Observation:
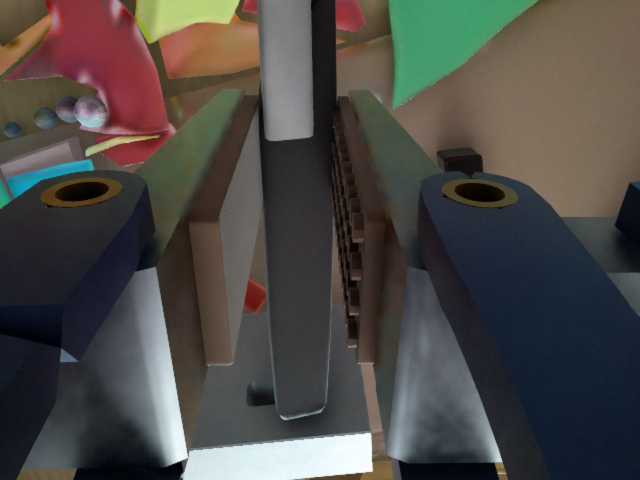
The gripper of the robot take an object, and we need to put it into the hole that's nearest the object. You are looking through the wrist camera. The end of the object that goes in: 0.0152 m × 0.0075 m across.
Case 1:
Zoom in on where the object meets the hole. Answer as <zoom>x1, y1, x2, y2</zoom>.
<zoom>150, 230, 400, 480</zoom>
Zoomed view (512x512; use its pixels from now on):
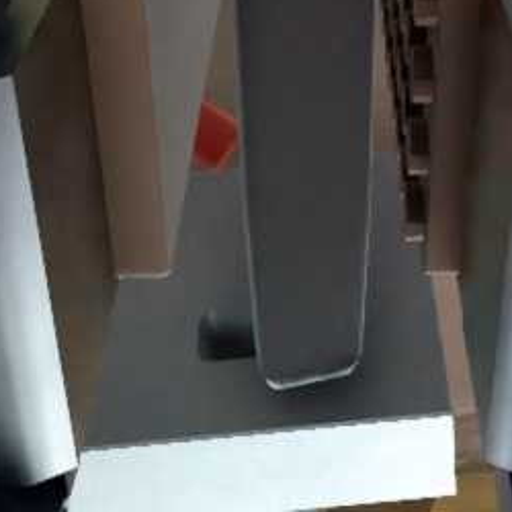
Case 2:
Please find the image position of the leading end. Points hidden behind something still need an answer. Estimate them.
[308, 364]
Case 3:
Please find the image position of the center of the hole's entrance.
[252, 331]
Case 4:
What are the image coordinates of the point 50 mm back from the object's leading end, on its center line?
[305, 118]
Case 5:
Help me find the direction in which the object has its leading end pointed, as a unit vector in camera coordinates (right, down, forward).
[-0.02, 0.79, 0.62]
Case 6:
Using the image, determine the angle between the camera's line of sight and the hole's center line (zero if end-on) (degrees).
37 deg
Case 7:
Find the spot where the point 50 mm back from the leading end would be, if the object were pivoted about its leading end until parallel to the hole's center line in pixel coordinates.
[264, 115]
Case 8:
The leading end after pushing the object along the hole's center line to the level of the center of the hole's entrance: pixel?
[310, 375]
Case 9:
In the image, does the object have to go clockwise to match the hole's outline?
Yes.
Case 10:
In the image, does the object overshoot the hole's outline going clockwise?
No.
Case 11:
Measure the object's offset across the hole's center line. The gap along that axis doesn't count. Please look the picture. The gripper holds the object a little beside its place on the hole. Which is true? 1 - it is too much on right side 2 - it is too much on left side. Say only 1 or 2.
1
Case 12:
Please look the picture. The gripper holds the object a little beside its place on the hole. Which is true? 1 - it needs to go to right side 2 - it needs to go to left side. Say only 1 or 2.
2
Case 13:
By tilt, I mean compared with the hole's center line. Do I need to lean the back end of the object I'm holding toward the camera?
No.
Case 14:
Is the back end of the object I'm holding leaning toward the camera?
Yes.
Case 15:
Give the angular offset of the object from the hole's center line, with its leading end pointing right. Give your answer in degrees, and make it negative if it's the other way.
-5
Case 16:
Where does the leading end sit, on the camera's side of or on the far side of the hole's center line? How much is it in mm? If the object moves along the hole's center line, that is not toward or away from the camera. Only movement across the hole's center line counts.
Camera's side, 10.1 mm
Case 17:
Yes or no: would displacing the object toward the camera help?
No
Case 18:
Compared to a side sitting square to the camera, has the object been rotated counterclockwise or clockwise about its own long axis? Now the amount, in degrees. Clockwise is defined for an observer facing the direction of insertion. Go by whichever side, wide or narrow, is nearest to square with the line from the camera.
Counterclockwise, 11 deg
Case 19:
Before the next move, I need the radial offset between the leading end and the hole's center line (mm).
12.5 mm
